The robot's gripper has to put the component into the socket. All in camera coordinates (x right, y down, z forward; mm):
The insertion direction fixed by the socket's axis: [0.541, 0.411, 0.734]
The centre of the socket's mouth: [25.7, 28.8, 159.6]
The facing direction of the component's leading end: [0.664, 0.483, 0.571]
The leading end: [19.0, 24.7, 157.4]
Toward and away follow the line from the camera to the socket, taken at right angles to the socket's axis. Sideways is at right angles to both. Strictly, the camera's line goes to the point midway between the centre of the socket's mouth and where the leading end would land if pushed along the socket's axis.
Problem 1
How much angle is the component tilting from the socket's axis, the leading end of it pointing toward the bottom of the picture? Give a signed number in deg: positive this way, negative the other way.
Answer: 0.2

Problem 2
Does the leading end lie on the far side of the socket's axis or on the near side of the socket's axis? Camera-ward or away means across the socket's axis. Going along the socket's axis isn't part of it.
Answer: far side

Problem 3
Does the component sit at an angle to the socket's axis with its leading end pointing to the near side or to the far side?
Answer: near side
